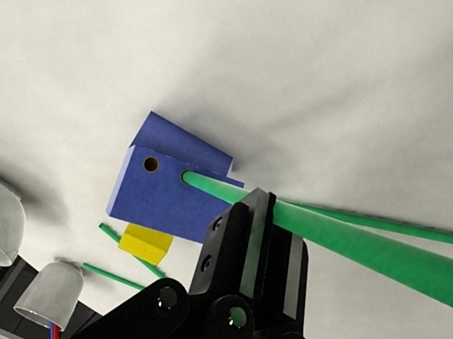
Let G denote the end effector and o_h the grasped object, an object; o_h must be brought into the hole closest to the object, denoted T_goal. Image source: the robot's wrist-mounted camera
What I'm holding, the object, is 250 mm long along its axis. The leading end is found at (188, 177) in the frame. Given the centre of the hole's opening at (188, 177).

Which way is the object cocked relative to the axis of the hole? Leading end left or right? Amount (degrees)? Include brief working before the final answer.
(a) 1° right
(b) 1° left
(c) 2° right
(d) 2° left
Leading end at (188, 177)
50 mm back along its center line: (209, 185)
If it were straight, that would be at (212, 178)
The difference has a component of 2.7 px left
At about 1.72 px/mm, that's 2.7 / 1.72 = 1.6 mm
Its tail end leans asin(1.6 / 50) = 2° that way, so its leading end points right
So: c
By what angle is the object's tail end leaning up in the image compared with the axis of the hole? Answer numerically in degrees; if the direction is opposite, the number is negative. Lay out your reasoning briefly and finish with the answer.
Leading end at (188, 177)
50 mm back along its center line: (209, 185)
If it were straight, that would be at (212, 178)
The difference has a component of 7.3 px down in the image
At about 1.82 px/mm, that's 7.3 / 1.82 = 4.0 mm
Its tail end leans asin(4.0 / 50) = 5° that way, so its leading end points up in the image
So: -5
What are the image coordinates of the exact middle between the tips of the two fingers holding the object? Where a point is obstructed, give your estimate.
(267, 212)
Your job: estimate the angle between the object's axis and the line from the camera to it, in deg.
14°
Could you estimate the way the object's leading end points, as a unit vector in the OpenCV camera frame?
[-0.30, 0.04, 0.95]
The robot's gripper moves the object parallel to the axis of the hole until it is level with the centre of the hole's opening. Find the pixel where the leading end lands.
(188, 177)
